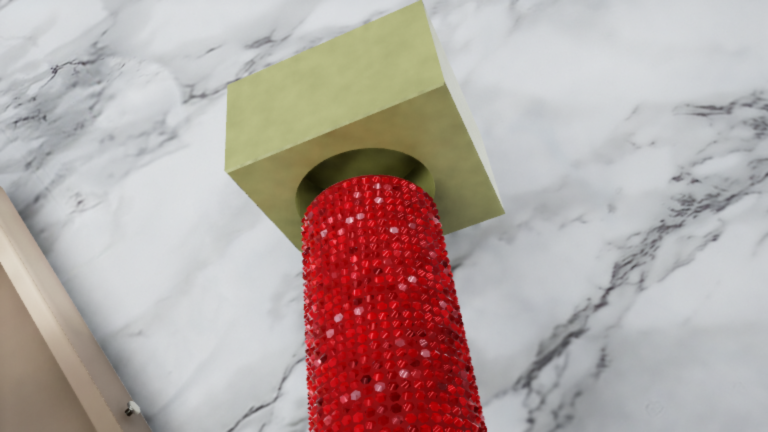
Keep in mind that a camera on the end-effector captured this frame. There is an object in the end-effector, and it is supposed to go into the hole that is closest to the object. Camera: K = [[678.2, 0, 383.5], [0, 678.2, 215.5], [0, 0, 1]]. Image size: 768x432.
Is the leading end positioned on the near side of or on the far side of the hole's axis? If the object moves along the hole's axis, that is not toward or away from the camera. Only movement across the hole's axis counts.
far side

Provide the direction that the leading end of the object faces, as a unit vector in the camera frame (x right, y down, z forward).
[-0.11, -0.76, 0.64]

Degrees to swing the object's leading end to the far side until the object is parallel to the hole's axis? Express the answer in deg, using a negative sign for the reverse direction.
-1

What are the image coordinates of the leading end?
(369, 217)

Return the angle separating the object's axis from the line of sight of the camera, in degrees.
50

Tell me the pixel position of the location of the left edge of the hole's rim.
(296, 208)

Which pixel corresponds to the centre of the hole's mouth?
(365, 198)

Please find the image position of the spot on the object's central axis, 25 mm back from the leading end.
(378, 289)

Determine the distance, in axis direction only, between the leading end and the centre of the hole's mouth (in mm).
5
